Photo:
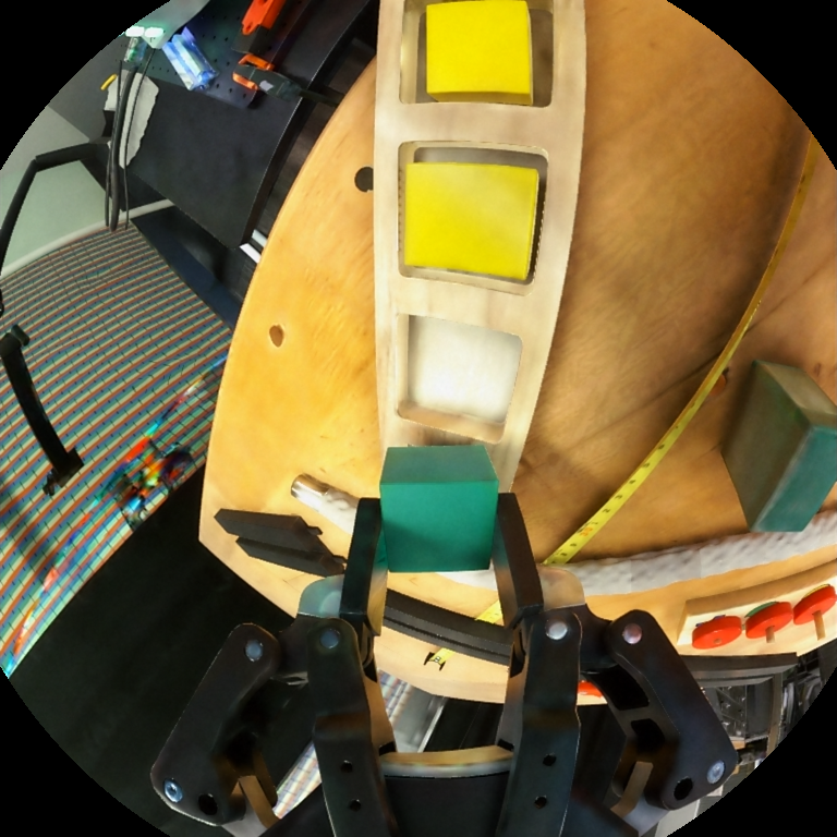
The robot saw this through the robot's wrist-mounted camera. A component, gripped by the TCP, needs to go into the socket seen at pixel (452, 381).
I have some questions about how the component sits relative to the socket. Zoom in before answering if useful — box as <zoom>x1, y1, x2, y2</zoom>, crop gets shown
<zoom>250, 170, 670, 590</zoom>
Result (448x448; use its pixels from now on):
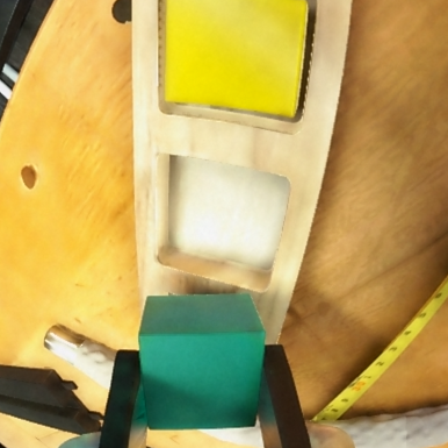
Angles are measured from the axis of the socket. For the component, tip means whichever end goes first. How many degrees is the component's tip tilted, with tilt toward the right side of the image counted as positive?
-14°
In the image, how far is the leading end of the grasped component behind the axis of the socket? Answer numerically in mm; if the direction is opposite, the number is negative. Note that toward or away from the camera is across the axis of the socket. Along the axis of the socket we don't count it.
+33
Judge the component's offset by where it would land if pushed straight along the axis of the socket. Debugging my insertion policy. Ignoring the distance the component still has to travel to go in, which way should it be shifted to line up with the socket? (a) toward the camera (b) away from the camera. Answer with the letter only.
a
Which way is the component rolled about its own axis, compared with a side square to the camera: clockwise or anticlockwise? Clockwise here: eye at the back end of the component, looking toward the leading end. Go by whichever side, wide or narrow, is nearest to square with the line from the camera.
Clockwise
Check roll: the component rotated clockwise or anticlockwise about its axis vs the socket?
Anticlockwise
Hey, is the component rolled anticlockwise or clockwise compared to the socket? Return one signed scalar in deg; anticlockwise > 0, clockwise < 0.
+7
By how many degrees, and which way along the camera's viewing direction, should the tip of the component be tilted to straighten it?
23° toward the camera
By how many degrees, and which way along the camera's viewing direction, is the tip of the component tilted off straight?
23° away from the camera
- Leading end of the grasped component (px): (199, 341)
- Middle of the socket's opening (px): (216, 226)
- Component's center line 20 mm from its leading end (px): (201, 379)
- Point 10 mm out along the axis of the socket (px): (205, 243)
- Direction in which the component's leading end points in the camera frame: [0.01, -0.34, 0.94]
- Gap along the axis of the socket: 14 mm
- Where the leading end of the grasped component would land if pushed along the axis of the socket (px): (212, 313)
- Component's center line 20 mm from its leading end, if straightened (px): (176, 389)
